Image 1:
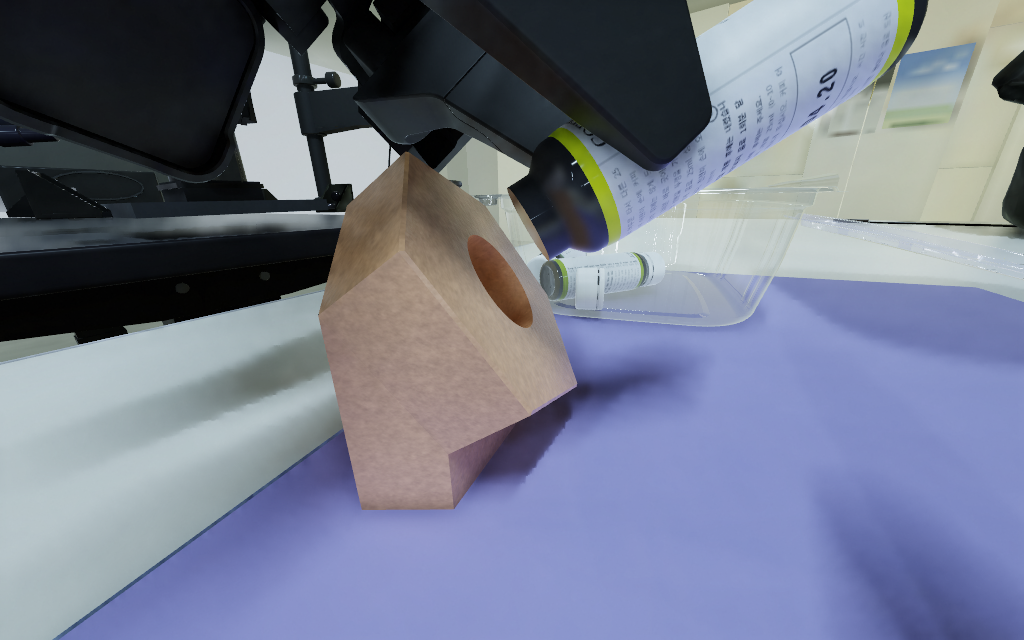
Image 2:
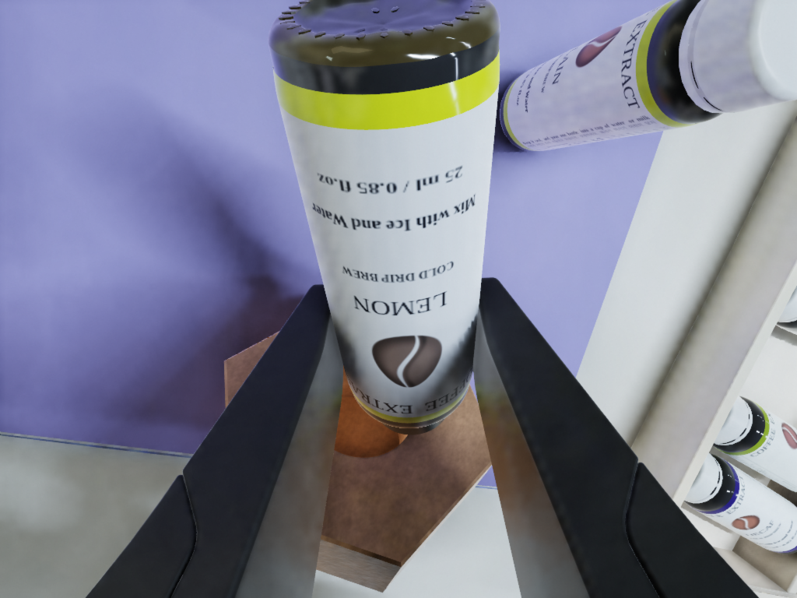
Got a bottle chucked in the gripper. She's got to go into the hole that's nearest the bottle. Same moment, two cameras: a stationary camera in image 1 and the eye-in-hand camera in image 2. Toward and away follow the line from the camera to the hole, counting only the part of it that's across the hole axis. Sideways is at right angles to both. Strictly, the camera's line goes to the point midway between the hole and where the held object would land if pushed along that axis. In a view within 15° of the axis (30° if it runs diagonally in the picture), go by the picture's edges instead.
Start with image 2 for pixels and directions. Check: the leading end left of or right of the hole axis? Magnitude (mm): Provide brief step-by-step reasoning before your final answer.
Leading end at (411, 399), hole at (361, 405)
Gap along the axis ≈ 13.3 mm
Pushed straight in, it lands at (398, 431)
Its miss has a component of 43.3 px right
Scale that way ≈ 4.37 px/mm
Offset = 43.3 / 4.37 = 9.9 mm
Final answer: Right, 9.9 mm

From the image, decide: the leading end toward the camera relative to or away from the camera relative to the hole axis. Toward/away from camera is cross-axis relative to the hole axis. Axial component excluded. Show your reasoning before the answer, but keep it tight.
Image 2: leading end at (411, 399), hole at (361, 405)
Image 1: leading end at (528, 225), hole at (502, 280)
Let g be the gap along the axis, d the offset away from image 2's camera, and s the offset to the right in image 2
s ≈ 9.9 mm
In image 2 it looks 4.0 mm out along the axis: 0.54 g + 0.84 d - 0.07 s = 4.0
In image 1 it looks 10.2 mm out along the axis: 0.95 g - 0.11 d - 0.29 s = 10.2
Solving: g = 13.4 mm, d = -3.0 mm
Final answer: Toward

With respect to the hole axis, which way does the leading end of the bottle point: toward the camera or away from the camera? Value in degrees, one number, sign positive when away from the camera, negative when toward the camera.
+5

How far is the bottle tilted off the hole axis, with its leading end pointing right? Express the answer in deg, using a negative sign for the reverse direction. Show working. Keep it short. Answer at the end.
Leading end at (411, 399)
50 mm back along its center line: (395, 186)
If it were straight, that would be at (498, 192)
The difference has a component of 98.9 px left
At about 7.7 px/mm, that's 98.9 / 7.7 = 12.8 mm
Its tail end leans asin(12.8 / 50) = 15° that way, so its leading end points right
Final answer: +15
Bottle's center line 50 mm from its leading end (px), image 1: (757, 80)
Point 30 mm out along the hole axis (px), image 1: (619, 204)
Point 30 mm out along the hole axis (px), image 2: (385, 320)
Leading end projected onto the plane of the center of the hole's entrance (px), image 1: (476, 261)

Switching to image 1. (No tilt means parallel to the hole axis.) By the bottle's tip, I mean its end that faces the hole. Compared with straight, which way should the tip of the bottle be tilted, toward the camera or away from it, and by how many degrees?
Away from the camera, 15°

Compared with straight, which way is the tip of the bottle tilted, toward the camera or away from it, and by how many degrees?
Toward the camera, 15°
